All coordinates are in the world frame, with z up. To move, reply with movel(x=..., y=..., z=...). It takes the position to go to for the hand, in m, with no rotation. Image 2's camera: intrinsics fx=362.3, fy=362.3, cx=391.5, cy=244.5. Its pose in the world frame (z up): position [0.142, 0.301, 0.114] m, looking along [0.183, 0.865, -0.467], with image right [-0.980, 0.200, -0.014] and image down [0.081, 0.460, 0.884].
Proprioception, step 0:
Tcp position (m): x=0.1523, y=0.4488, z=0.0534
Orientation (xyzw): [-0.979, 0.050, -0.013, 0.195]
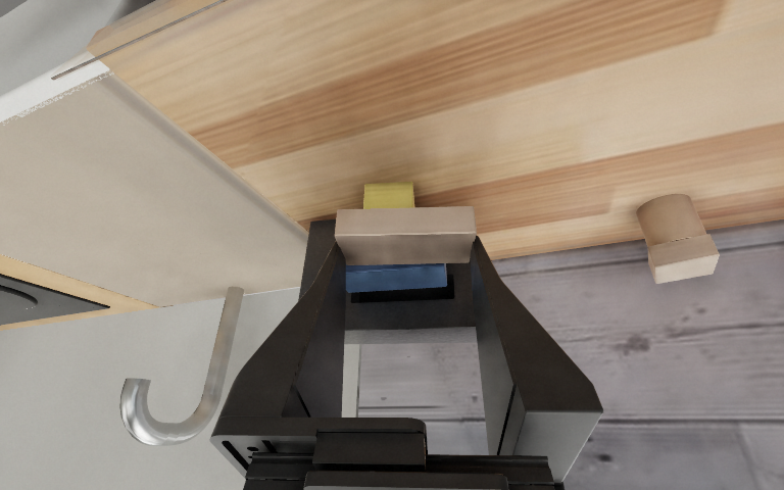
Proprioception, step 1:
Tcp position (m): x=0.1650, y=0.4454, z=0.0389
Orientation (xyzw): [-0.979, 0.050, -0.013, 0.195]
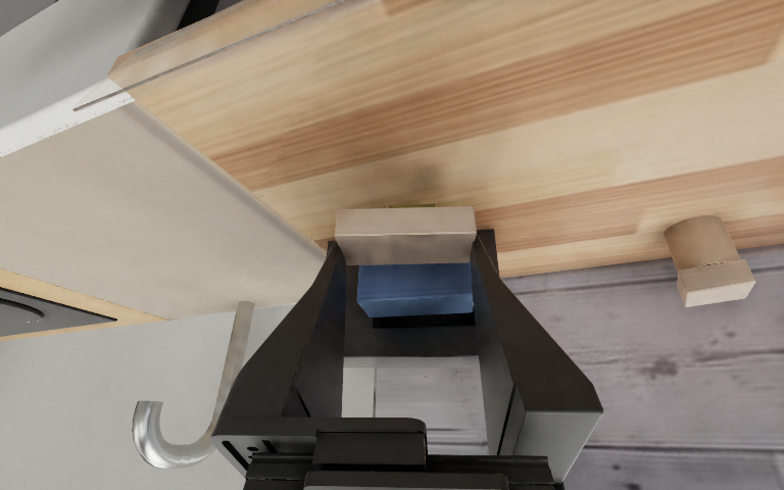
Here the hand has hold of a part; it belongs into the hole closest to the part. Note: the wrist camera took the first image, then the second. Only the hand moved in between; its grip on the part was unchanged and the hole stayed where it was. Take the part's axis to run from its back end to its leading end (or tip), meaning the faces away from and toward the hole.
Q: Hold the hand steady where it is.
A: movel(x=0.1650, y=0.4454, z=0.0389)
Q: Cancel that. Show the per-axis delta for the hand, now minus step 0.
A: x=0.0127, y=-0.0034, z=-0.0145
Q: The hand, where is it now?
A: x=0.1650, y=0.4454, z=0.0389
